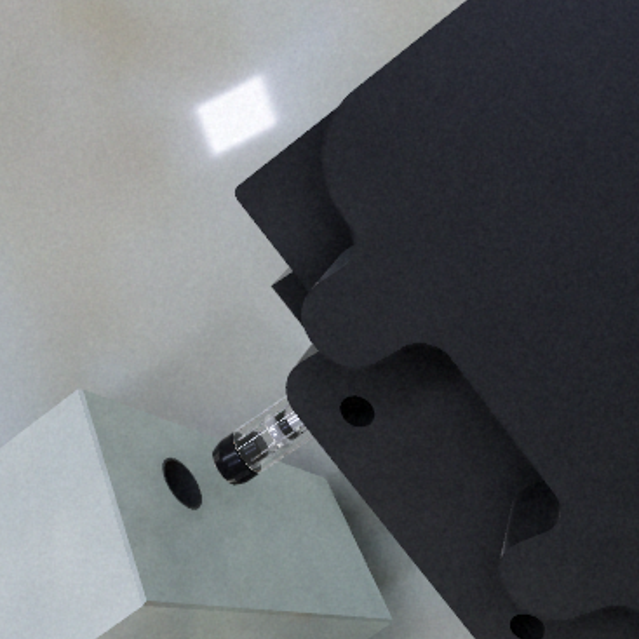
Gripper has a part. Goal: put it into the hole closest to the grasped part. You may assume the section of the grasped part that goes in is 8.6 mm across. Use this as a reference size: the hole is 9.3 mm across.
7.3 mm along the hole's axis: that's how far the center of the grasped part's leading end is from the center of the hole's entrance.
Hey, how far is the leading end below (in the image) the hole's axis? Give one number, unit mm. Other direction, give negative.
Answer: +2
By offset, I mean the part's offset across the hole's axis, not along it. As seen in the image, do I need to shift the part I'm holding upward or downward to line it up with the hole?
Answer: upward
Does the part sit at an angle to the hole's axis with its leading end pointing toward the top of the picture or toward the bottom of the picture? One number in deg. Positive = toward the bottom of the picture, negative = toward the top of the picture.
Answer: -1.6
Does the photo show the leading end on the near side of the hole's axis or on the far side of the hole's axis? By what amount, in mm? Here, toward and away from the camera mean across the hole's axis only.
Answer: 2 mm to the far side
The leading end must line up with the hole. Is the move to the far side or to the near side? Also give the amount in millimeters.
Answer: 2 mm to the near side
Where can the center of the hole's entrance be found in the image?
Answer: (182, 483)
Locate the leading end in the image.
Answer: (224, 467)
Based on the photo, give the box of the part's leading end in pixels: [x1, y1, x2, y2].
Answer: [209, 446, 238, 488]
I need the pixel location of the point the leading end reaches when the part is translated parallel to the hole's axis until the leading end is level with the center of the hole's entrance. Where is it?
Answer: (192, 490)
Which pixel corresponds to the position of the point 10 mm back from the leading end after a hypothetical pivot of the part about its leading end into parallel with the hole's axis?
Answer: (269, 435)
